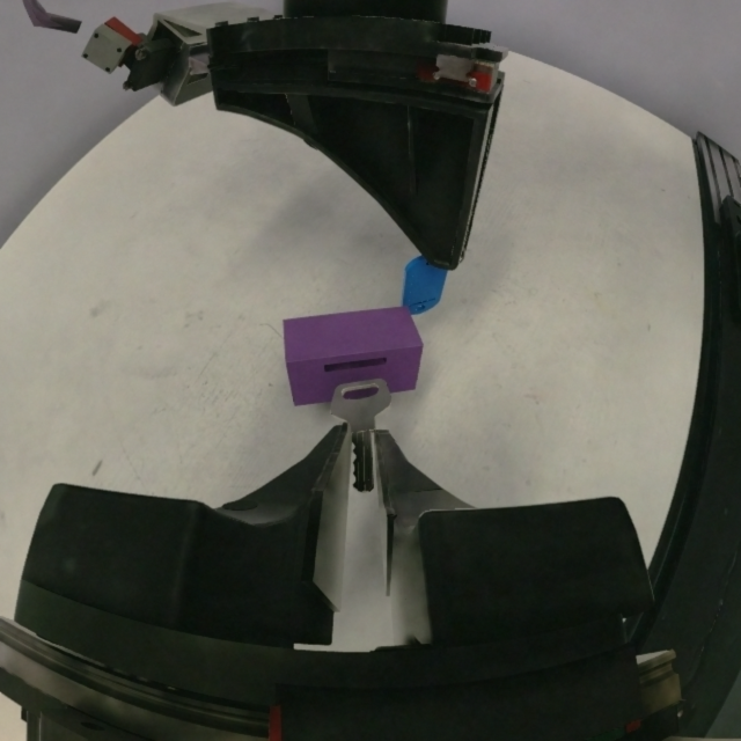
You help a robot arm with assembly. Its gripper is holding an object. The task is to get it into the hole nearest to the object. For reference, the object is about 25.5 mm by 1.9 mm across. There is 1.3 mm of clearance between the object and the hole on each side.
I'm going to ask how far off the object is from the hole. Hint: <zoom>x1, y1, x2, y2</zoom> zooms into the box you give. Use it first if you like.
<zoom>270, 320, 490, 540</zoom>
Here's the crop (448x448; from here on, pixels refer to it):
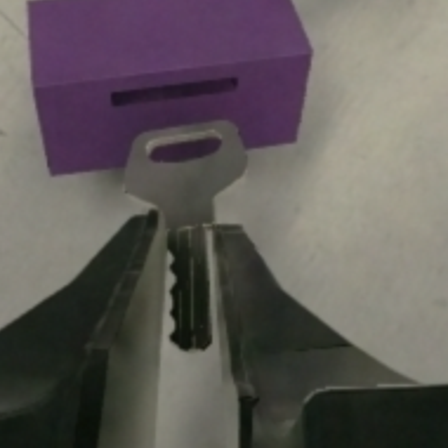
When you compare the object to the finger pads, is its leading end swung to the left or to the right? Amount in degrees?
Left, 1°
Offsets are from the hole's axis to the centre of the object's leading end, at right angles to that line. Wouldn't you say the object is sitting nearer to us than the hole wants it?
Yes
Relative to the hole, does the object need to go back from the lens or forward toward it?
Back from the lens, 2.0 mm.
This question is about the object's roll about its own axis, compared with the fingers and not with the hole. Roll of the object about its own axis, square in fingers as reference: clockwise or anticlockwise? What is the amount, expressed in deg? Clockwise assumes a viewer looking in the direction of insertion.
Anticlockwise, 10°
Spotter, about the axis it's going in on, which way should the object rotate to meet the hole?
Clockwise
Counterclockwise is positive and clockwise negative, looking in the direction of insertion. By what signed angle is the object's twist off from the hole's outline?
+13°
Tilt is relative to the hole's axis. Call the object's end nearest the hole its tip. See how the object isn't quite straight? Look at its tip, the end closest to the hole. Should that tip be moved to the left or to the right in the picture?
Left
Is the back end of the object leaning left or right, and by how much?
Left, 9°
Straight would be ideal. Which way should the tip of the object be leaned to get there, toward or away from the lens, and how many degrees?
Toward the lens, 2°
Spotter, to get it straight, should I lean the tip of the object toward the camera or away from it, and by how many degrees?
Toward the camera, 2°
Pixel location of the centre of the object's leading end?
(184, 128)
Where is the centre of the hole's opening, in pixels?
(174, 91)
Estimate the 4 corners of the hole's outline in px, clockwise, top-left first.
(110, 92), (237, 76), (236, 90), (111, 106)
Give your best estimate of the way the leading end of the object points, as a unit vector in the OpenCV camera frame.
[-0.03, -0.74, 0.68]
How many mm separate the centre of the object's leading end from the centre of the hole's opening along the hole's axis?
12.4 mm
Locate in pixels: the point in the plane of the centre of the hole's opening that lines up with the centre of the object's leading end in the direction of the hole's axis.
(174, 85)
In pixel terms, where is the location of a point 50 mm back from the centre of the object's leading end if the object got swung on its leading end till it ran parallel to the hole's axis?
(238, 347)
